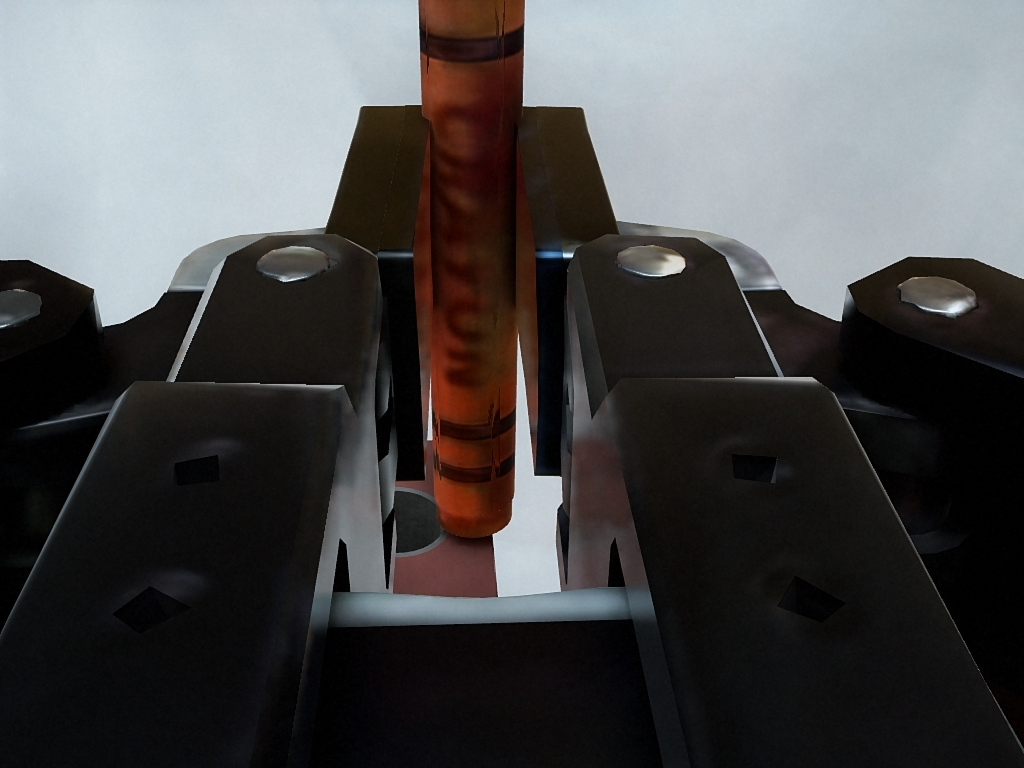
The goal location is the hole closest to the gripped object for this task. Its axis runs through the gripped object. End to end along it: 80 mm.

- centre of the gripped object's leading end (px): [474, 519]
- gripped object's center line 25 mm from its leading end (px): [473, 357]
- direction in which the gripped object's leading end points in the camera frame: [-0.01, 0.81, 0.58]
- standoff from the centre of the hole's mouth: 1.0 mm
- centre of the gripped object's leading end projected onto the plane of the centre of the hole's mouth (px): [474, 524]
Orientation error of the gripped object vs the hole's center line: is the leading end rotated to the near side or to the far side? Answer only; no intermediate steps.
near side
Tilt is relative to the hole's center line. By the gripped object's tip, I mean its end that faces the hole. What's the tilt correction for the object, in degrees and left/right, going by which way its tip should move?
4° left
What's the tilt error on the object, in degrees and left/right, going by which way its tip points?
4° right
